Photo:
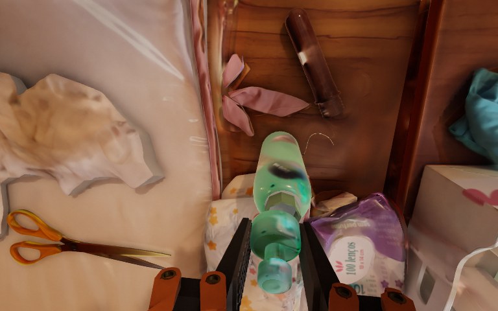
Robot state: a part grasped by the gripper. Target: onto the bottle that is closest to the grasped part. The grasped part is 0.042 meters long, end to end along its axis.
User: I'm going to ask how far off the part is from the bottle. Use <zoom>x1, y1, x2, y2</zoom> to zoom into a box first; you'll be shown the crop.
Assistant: <zoom>200, 171, 340, 311</zoom>
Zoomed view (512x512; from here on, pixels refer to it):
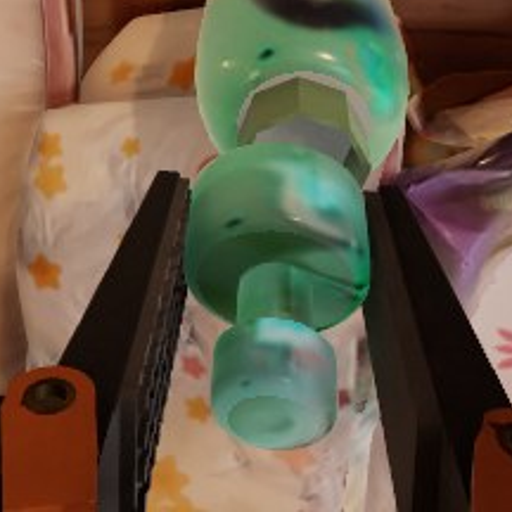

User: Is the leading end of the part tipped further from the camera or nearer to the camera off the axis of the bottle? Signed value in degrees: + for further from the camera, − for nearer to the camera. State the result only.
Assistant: -10

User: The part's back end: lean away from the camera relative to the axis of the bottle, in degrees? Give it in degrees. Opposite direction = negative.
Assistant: 10

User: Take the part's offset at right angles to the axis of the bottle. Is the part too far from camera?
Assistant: No

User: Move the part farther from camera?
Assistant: Yes

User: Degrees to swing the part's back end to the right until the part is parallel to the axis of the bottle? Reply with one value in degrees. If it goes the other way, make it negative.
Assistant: 1

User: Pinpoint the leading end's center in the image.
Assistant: x=276, y=204

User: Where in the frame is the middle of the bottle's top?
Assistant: x=303, y=169

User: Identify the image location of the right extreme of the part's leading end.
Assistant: x=365, y=207

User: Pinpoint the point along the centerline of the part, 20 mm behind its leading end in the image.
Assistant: x=275, y=294

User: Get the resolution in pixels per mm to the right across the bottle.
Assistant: 4.8

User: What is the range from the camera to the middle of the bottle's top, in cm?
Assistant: 18.0 cm

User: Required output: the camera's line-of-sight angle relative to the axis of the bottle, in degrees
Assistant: 35

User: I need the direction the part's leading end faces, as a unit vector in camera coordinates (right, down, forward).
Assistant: [0.11, -0.51, 0.85]

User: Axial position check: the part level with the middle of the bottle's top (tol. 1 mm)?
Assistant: no

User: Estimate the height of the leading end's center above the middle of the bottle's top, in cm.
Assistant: 1.42

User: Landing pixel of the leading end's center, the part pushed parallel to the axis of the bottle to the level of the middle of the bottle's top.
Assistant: x=277, y=161

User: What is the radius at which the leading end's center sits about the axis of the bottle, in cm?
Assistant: 0.57

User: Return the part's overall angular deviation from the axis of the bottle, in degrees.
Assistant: 10
